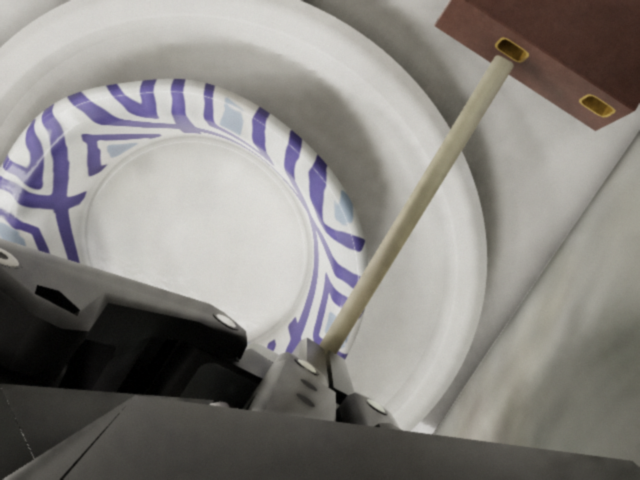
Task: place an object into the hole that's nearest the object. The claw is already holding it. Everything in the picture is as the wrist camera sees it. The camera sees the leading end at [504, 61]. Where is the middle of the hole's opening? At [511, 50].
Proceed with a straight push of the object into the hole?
Not yet. Twist the object 8.1 deg clockwise, as seen from its tail end. Then push it straight in.
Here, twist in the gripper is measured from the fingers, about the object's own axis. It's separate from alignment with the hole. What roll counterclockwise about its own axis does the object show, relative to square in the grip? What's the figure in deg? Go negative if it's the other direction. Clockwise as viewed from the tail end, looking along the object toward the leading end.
+8.8
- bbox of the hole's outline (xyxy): [497, 39, 526, 60]
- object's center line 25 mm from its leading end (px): [462, 130]
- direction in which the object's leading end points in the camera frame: [0.53, -0.83, 0.15]
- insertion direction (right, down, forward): [0.52, -0.84, 0.15]
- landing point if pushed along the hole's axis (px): [511, 49]
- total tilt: 0.4 deg
